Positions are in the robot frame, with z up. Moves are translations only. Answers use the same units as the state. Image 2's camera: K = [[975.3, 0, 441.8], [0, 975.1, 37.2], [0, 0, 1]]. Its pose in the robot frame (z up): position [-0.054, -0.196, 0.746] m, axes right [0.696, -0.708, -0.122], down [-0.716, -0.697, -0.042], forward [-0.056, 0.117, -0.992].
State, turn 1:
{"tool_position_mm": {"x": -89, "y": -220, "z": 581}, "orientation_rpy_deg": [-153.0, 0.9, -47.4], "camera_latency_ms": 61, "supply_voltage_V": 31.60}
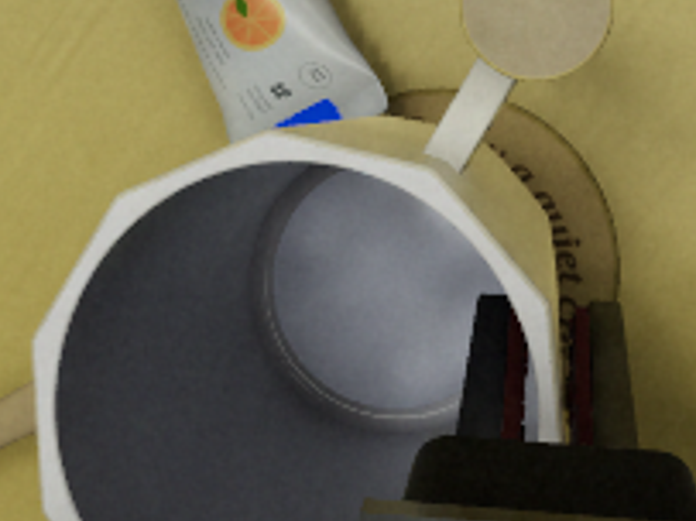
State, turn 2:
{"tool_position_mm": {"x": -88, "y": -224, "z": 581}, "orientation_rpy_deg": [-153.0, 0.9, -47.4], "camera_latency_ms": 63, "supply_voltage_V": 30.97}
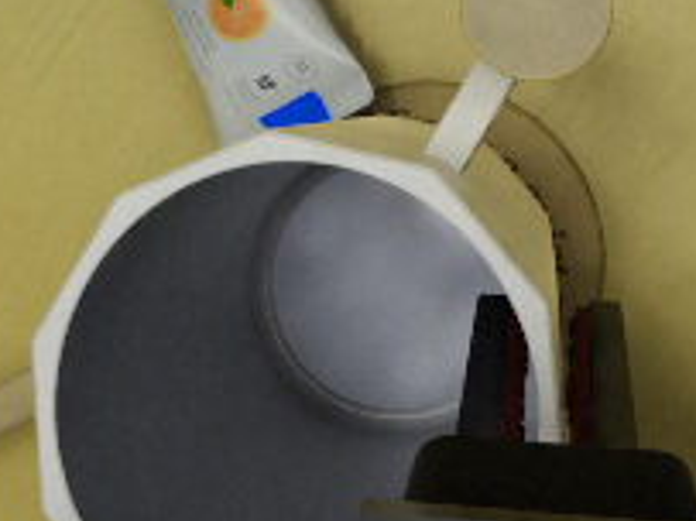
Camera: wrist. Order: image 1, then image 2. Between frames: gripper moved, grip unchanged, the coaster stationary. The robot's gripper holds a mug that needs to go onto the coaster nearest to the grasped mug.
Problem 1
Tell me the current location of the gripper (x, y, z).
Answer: {"x": -88, "y": -224, "z": 581}
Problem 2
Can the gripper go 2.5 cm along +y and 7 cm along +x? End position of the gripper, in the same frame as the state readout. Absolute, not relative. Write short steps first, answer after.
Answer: Now at {"x": -88, "y": -224, "z": 581}
Move by {"x": 70, "y": 25, "z": 0}
x: -88 + 70 = -18
y: -224 + 25 = -199
z: 581 + 0 = 581
Final answer: {"x": -18, "y": -199, "z": 581}
